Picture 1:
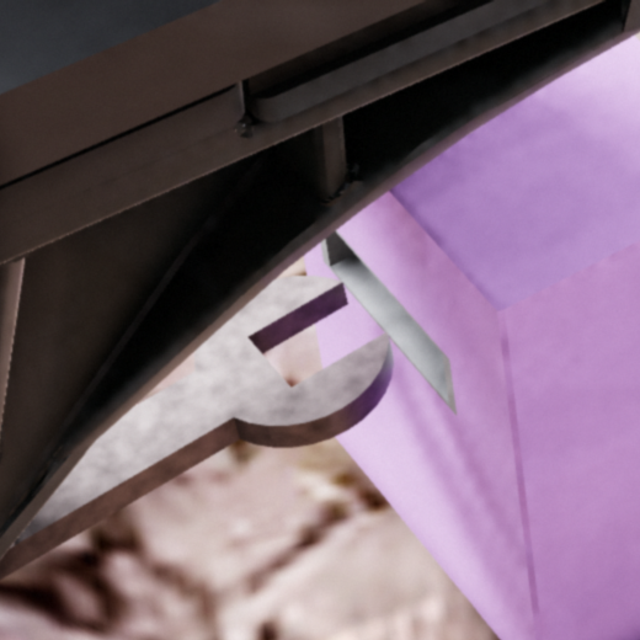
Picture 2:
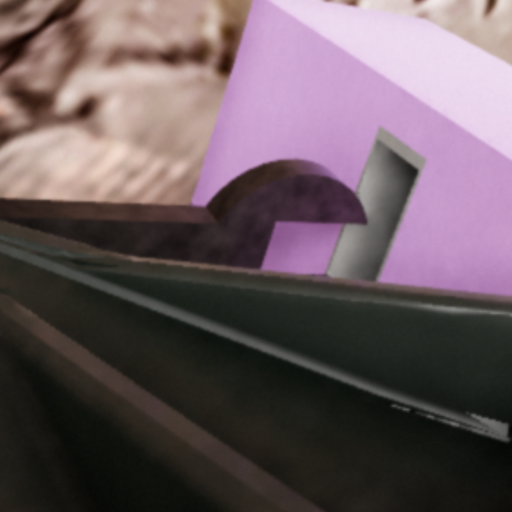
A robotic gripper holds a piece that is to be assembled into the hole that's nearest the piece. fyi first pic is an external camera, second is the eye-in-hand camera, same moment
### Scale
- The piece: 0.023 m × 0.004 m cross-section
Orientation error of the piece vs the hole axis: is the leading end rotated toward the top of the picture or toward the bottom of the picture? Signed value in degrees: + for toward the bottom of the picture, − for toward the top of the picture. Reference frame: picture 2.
1
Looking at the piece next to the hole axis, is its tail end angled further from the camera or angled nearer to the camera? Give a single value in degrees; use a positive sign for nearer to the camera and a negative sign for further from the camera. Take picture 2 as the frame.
-4
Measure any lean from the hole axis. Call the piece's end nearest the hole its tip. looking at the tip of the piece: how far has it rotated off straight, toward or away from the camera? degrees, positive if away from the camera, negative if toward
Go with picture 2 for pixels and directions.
-4°
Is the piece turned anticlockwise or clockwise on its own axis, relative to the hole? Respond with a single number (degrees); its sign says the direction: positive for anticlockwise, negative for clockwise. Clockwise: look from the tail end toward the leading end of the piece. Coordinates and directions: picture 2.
0
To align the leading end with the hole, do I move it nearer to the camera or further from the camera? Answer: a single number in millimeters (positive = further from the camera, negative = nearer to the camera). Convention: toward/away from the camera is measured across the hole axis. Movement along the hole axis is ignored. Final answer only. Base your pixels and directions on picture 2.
0.0
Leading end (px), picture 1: (367, 317)
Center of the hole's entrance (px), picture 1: (384, 309)
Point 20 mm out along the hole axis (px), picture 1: (237, 383)
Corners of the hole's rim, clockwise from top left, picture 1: (321, 215), (442, 353), (449, 404), (330, 266)
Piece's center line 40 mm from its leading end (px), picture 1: (76, 487)
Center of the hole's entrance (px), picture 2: (361, 249)
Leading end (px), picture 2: (347, 250)
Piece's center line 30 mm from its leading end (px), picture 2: (130, 246)
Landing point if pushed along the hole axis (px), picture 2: (361, 250)
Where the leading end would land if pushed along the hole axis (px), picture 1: (384, 308)
